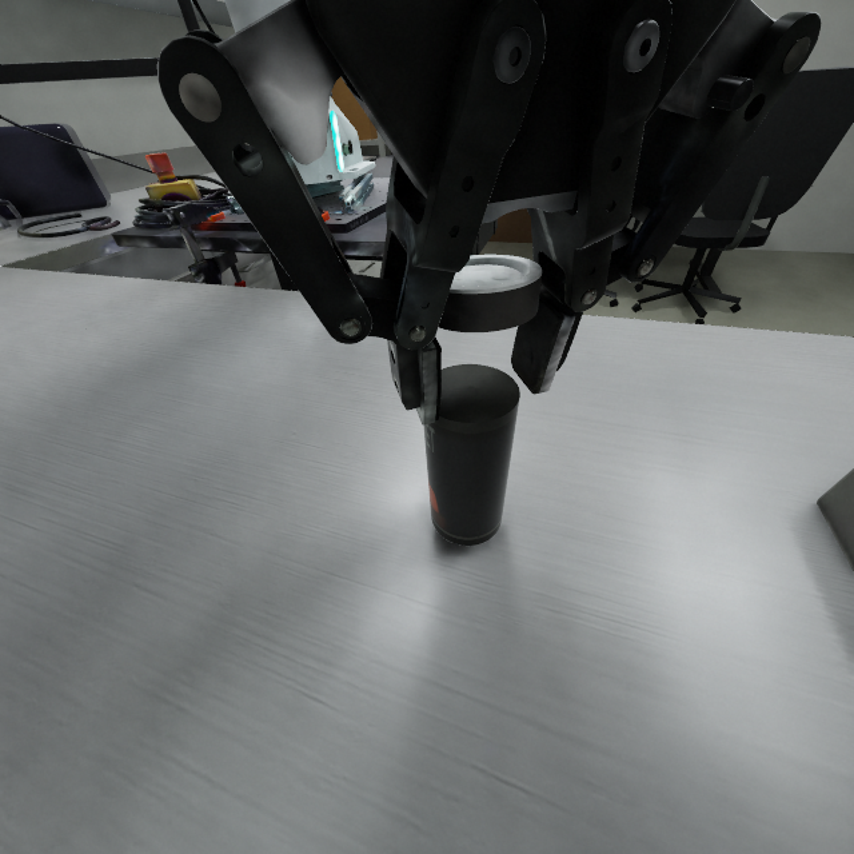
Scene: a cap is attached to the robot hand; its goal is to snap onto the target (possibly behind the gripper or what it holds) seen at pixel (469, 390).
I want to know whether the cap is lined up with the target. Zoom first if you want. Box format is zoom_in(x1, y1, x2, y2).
zoom_in(370, 240, 580, 450)
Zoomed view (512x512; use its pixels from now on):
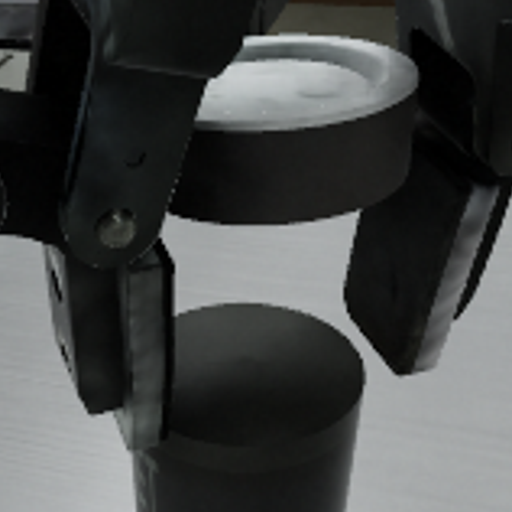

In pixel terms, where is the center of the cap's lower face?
[265, 167]

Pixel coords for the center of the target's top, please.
[243, 367]

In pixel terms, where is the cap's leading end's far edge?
[266, 120]

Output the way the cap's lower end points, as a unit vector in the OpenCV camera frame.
[0.08, 0.78, 0.63]

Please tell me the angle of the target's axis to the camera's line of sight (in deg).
53

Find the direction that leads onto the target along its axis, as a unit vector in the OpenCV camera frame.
[0.05, 0.74, 0.67]

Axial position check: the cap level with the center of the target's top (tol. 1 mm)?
No

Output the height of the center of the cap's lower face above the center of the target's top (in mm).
33.1

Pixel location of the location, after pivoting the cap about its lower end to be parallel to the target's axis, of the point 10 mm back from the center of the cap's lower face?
[268, 97]

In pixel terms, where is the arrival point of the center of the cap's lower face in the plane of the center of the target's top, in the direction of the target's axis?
[256, 353]

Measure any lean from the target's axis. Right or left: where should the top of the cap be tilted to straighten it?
right

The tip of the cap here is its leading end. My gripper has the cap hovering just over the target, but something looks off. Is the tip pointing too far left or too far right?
Too far right.

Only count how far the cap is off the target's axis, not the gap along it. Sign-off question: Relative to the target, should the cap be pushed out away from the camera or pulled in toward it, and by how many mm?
In toward the camera, 4.2 mm

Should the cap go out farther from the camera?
No
